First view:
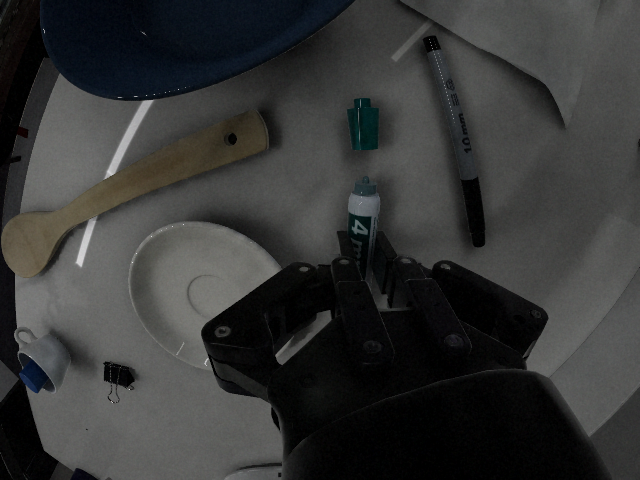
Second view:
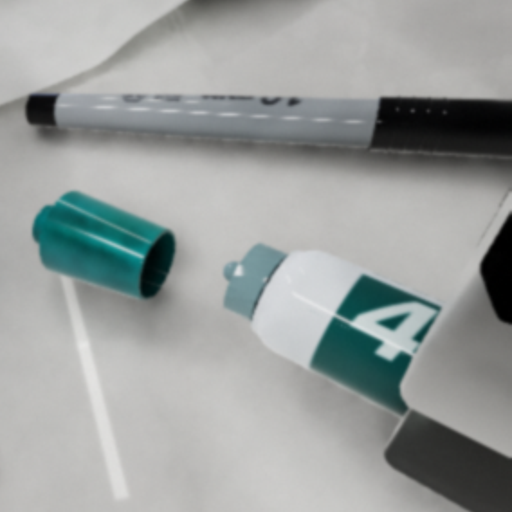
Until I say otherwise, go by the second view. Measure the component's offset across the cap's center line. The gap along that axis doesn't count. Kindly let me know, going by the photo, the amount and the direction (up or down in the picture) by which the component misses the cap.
Up, 4 mm
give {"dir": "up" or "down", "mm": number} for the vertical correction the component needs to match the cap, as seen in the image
{"dir": "down", "mm": 4}
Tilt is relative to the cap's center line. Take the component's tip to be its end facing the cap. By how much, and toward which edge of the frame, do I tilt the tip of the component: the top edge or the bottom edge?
6° toward the bottom edge
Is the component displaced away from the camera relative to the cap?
No
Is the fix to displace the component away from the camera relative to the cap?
Yes
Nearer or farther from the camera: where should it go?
farther
